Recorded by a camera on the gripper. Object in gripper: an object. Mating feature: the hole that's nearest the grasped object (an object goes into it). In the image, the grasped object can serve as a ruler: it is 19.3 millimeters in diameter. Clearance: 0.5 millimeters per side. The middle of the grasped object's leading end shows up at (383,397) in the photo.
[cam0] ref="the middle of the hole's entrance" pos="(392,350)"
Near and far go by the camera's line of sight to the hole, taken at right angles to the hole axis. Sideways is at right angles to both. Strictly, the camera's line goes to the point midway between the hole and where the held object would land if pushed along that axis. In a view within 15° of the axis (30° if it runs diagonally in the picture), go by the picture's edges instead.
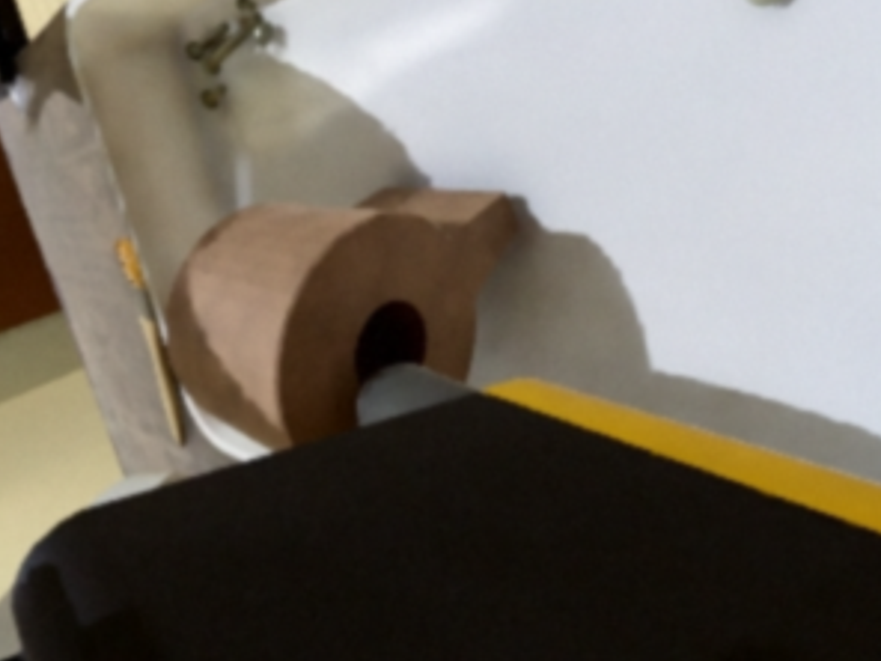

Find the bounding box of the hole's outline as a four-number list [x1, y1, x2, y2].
[354, 300, 426, 400]

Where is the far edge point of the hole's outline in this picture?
(423,362)

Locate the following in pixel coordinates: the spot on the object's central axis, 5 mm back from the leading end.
(396,406)

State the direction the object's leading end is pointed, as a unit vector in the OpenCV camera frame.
[-0.52, -0.12, 0.84]

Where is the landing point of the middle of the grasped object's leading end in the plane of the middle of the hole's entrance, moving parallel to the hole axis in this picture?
(378,395)

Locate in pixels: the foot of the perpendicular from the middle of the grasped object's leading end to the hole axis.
(397,351)

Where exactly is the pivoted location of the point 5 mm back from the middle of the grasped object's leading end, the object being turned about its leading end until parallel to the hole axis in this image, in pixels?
(401,404)

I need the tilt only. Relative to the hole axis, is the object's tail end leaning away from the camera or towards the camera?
towards

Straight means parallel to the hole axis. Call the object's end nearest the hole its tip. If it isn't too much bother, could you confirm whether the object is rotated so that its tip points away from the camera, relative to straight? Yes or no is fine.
Yes
